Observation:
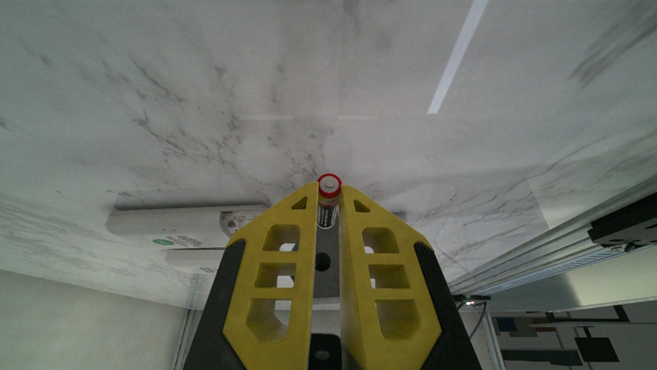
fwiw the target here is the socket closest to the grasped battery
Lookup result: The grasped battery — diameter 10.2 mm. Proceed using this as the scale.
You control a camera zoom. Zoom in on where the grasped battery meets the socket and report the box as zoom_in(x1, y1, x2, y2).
zoom_in(280, 180, 400, 300)
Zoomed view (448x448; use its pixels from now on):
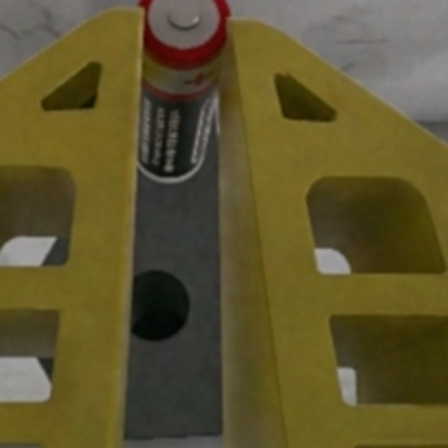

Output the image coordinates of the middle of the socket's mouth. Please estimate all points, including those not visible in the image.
(154, 305)

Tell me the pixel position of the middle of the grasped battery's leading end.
(168, 150)

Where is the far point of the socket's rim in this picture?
(151, 270)

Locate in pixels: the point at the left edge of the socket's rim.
(119, 309)

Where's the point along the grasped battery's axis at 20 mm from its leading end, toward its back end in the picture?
(174, 99)

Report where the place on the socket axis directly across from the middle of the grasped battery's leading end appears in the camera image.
(144, 236)

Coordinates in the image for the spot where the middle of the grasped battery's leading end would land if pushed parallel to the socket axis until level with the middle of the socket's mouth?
(173, 232)

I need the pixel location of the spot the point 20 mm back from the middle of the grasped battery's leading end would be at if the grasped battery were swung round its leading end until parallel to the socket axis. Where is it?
(164, 87)

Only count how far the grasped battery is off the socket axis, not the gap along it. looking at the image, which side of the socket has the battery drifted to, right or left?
right

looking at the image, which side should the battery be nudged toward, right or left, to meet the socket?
left

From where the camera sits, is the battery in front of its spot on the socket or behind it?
behind

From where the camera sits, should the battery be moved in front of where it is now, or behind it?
in front

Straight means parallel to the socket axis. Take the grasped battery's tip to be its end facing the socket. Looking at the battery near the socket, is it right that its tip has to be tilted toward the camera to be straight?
Yes

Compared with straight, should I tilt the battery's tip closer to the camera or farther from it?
Closer to the camera.

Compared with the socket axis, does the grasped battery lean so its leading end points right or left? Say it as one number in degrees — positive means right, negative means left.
-3.1

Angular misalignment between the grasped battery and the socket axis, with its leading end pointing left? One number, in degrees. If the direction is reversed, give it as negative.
3.1
